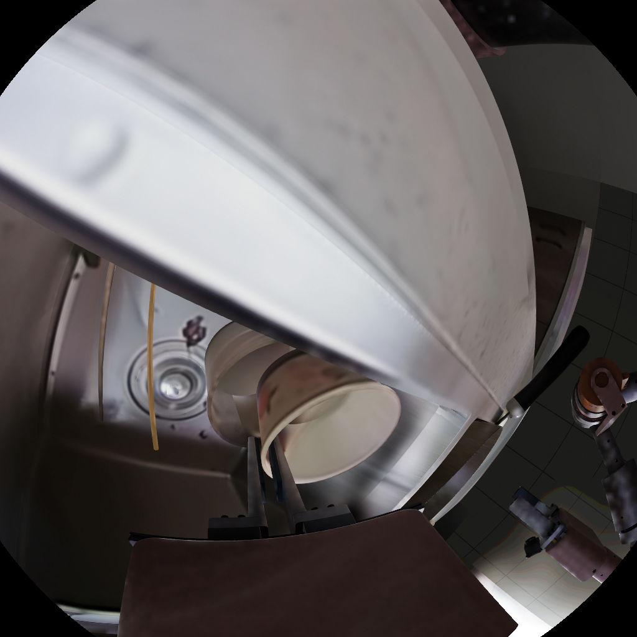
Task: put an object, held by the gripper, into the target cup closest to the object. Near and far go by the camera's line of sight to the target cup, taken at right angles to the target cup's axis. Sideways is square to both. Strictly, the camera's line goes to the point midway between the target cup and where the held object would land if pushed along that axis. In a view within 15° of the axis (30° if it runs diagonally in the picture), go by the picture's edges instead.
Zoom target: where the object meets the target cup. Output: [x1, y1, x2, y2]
[150, 270, 400, 520]
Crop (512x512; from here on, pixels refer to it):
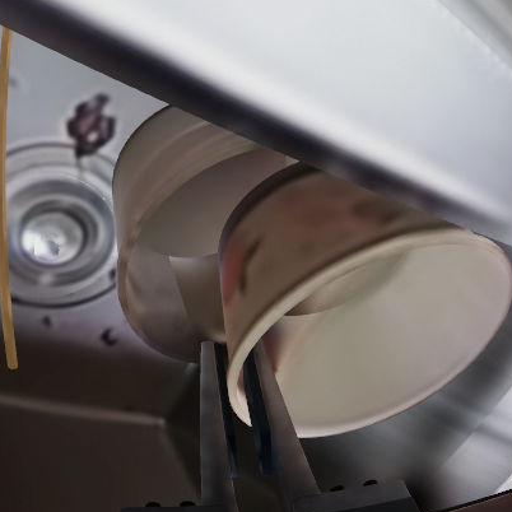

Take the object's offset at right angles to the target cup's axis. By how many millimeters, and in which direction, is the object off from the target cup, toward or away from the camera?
3 mm toward the camera

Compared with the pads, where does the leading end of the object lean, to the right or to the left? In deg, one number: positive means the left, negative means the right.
8

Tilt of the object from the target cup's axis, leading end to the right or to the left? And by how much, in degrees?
Right, 10°

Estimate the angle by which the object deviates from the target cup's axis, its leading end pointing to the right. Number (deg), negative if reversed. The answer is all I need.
10

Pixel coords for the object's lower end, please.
[319, 239]

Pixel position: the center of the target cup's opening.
[258, 266]

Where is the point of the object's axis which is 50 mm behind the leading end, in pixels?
[365, 324]

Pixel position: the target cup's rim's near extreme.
[186, 180]

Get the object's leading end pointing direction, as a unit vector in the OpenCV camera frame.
[-0.38, -0.46, 0.80]

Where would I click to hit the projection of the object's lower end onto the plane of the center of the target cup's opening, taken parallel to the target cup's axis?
[306, 224]

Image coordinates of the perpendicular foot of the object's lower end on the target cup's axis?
[269, 283]

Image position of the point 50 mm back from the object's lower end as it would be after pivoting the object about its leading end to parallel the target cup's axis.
[384, 312]
